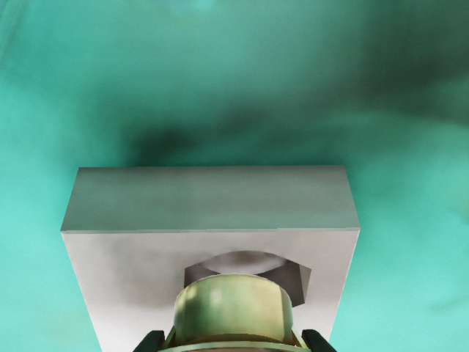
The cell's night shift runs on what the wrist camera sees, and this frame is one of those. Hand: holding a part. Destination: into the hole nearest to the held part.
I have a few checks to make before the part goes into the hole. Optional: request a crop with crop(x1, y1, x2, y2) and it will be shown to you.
crop(120, 102, 370, 352)
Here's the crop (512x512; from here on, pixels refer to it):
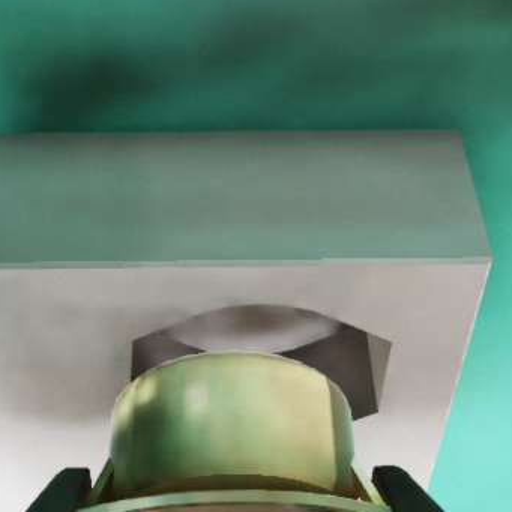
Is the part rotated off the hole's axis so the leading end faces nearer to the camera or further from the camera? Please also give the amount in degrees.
5 degrees nearer
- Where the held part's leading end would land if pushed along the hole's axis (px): (230, 370)
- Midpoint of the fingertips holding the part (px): (230, 509)
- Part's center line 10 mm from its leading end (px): (232, 486)
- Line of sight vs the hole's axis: 56 degrees
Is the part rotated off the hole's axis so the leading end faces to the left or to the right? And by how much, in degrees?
1 degree right
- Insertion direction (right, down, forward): [-0.02, -0.69, 0.72]
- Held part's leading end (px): (230, 400)
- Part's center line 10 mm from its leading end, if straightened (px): (232, 482)
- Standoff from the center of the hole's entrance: 4.0 mm
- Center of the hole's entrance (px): (255, 380)
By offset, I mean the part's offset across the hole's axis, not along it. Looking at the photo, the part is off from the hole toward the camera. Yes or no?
Yes
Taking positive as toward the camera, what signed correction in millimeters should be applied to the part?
-2.2 mm
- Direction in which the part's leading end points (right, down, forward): [-0.02, -0.75, 0.66]
